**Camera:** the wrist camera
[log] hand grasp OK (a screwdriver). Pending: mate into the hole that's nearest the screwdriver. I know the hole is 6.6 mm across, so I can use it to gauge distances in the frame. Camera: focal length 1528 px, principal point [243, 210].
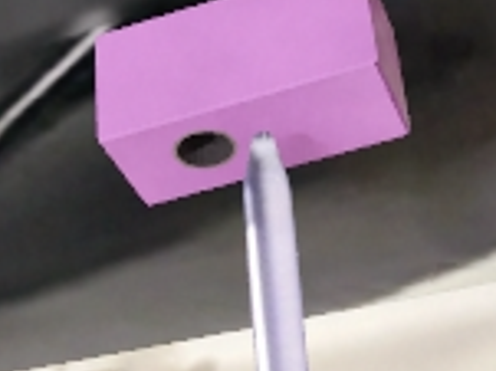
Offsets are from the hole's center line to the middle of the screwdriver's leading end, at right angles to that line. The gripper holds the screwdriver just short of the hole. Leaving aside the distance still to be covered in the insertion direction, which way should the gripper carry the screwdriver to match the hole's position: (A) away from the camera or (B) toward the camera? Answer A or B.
A
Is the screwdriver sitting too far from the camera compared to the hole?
No
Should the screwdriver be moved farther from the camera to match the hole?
Yes
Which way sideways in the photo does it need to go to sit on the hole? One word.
left
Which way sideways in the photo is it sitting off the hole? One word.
right
